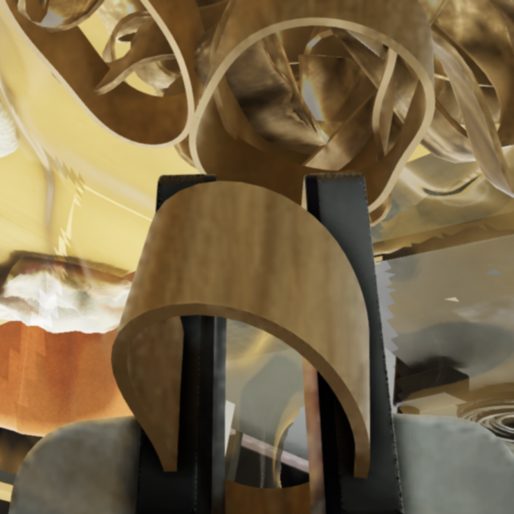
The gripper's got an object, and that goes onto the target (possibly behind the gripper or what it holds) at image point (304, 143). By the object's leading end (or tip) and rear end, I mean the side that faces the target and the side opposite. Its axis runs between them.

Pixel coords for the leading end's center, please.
(265, 378)
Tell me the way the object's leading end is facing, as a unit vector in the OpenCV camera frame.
[0.05, -0.72, 0.70]
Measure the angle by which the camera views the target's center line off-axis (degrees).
49.7°
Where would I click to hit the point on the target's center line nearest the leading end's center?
(260, 400)
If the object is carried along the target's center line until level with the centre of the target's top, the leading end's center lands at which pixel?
(312, 104)
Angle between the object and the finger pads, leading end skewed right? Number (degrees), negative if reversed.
2.7
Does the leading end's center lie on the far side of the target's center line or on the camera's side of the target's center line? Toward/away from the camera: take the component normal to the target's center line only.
camera's side
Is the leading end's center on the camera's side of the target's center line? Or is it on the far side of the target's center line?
camera's side
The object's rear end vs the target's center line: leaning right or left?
right
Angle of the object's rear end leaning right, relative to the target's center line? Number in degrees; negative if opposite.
6.7
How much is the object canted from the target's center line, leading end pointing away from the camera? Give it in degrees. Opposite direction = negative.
15.6
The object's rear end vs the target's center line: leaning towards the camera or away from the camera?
towards
